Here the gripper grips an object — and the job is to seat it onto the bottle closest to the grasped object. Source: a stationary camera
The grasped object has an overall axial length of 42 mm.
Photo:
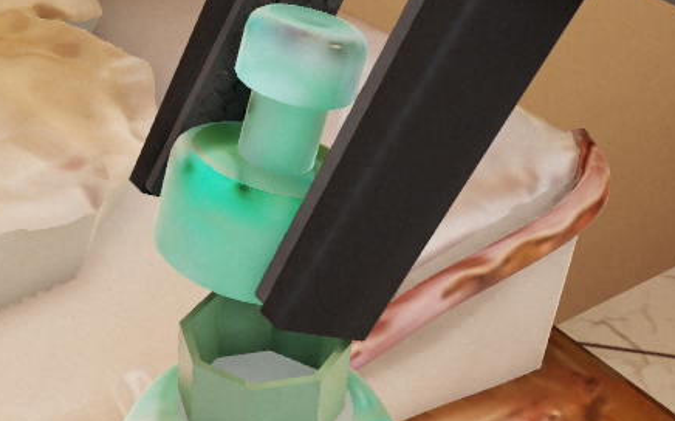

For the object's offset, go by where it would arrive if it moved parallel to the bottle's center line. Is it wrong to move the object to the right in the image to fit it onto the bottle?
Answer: No
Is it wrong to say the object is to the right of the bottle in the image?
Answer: Yes
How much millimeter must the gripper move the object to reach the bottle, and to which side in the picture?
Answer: 3.4 mm to the right
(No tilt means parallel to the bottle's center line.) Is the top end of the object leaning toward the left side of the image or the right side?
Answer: Right side
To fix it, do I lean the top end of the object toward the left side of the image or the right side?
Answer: Left side
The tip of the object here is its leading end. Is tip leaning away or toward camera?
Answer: toward
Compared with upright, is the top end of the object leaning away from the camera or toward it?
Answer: away
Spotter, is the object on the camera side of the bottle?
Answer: No
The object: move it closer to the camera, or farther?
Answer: Closer
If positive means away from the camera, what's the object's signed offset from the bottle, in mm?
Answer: +13.6 mm
